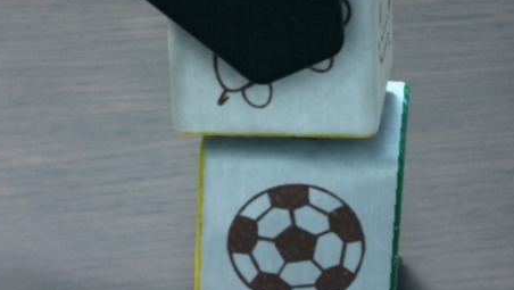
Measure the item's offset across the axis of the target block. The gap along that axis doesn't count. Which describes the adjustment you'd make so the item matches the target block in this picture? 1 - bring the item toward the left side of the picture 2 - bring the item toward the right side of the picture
2
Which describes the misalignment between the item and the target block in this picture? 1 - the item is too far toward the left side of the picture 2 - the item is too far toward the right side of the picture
1
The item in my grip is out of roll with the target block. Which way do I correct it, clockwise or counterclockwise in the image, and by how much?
Counterclockwise, by 2.7°.
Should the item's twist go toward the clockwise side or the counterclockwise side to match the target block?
counterclockwise
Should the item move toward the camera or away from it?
away
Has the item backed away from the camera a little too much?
No
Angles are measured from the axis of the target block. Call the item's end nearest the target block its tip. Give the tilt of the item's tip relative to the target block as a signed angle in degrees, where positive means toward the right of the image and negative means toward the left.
+4.5°
